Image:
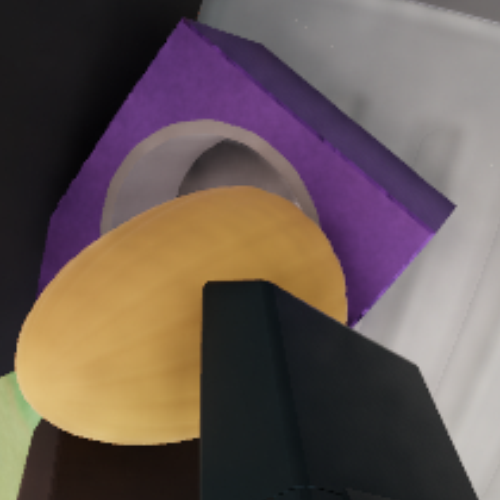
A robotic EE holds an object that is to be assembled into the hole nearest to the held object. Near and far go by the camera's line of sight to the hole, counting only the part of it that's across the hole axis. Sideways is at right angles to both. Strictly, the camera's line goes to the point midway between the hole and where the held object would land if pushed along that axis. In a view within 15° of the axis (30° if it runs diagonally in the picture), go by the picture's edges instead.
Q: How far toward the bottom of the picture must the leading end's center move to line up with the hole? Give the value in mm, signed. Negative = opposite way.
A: -9.5
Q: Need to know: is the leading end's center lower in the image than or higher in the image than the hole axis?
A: Lower
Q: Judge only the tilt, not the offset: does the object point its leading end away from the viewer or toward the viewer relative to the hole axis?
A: Toward
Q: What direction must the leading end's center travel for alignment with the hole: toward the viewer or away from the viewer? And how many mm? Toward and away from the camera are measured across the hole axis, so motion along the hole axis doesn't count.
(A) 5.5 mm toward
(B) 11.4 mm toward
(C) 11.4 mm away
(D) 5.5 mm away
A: D
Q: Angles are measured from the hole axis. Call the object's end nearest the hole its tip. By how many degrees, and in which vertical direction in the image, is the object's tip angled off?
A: 3° down
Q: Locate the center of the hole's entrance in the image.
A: [202, 245]
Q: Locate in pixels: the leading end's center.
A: [243, 294]
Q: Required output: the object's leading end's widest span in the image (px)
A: 218 px
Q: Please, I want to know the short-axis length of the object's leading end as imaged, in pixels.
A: 188 px
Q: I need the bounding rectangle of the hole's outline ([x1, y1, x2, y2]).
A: [111, 134, 308, 350]
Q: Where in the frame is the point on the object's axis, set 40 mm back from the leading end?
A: [52, 373]
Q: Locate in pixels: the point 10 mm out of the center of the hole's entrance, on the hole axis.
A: [171, 255]
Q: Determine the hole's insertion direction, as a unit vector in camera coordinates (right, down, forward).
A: [0.29, 0.03, 0.96]
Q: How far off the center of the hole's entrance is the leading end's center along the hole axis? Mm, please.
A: 4.8 mm
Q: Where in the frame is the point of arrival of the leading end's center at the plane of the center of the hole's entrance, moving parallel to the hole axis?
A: [256, 287]
